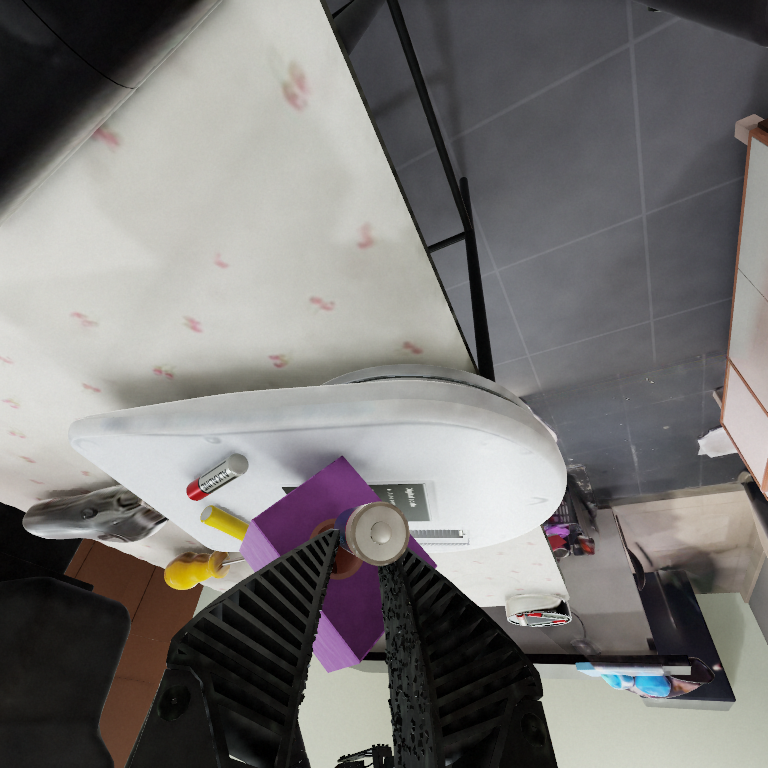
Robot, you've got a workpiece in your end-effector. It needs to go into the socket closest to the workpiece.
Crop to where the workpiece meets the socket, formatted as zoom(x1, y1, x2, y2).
zoom(230, 410, 470, 650)
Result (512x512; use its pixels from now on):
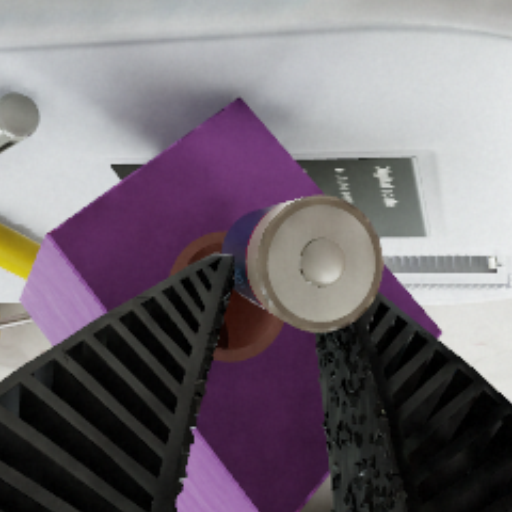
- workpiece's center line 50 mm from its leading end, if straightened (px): (400, 113)
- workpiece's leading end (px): (264, 254)
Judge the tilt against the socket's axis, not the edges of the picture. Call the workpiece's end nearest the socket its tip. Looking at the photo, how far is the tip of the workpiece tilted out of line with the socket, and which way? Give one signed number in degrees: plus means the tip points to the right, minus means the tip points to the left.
9°
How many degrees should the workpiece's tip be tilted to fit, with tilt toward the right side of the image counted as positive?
-9°
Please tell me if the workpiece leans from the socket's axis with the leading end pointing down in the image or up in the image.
up
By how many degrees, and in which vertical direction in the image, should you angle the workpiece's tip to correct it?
21° down
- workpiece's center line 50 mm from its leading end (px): (323, 262)
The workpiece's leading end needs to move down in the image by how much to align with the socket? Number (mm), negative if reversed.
0.2
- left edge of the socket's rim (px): (178, 287)
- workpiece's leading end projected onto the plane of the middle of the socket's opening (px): (227, 292)
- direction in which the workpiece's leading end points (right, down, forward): [-0.20, 0.32, 0.93]
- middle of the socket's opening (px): (228, 293)
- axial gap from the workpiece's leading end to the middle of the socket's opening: 20.0 mm
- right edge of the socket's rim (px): (277, 300)
